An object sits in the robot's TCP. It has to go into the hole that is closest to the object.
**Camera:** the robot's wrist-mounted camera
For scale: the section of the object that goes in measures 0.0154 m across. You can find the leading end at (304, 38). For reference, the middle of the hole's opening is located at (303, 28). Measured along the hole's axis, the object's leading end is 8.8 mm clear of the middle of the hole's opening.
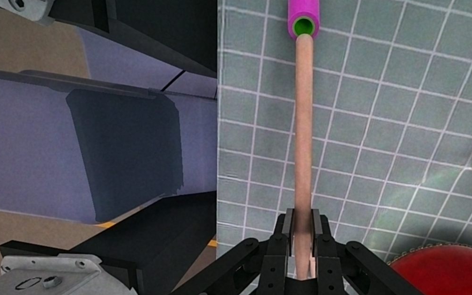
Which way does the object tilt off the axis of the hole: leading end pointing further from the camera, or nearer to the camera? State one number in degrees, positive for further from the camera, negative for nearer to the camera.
-10
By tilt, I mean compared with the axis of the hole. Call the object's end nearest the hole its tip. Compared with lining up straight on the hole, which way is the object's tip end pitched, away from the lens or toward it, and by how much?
Toward the lens, 10°
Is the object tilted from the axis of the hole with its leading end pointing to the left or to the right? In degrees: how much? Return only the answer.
0 deg
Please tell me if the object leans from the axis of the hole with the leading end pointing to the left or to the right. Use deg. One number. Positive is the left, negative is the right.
0
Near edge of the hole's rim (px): (303, 18)
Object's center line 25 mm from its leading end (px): (304, 66)
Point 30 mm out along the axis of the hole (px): (303, 58)
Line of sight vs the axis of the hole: 41 deg
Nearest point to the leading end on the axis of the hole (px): (303, 36)
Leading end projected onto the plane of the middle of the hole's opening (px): (304, 29)
